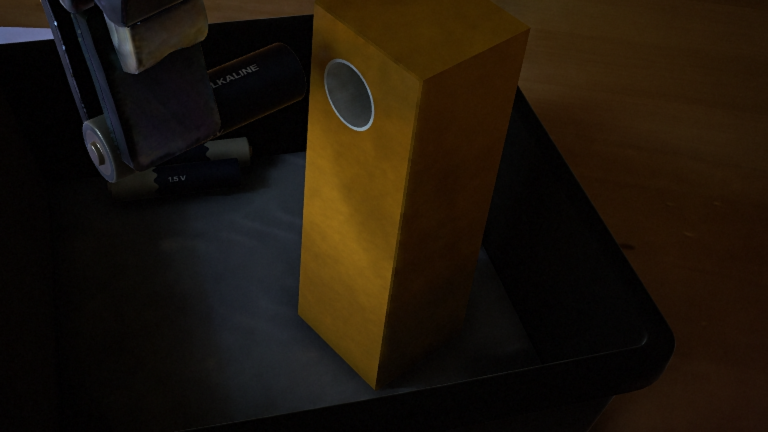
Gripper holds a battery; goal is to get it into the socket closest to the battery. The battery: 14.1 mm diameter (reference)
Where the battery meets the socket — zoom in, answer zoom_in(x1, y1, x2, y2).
zoom_in(170, 0, 380, 210)
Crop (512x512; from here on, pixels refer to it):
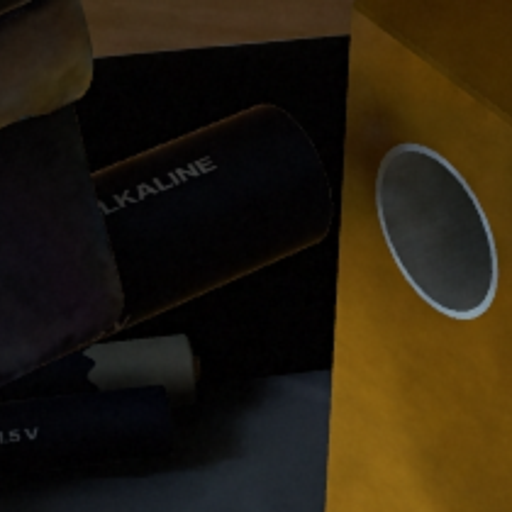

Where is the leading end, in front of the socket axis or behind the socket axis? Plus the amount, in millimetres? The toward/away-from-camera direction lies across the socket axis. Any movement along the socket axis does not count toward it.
Behind, 4.5 mm

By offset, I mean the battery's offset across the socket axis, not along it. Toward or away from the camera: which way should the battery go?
Toward the camera
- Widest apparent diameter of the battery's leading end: 149 px
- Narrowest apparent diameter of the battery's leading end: 66 px

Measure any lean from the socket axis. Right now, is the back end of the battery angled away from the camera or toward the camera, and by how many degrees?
Away from the camera, 3 degrees

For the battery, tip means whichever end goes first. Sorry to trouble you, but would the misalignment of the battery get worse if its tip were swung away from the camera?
No
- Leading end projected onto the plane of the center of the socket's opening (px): (365, 139)
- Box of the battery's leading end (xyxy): [249, 102, 334, 241]
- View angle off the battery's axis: 63°
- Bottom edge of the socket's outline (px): (471, 310)
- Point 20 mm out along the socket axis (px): (270, 310)
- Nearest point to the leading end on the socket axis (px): (362, 267)
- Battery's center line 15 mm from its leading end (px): (158, 229)
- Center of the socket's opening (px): (435, 232)
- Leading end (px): (291, 172)
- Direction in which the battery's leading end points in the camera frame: [0.78, -0.42, 0.47]

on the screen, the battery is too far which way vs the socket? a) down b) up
b
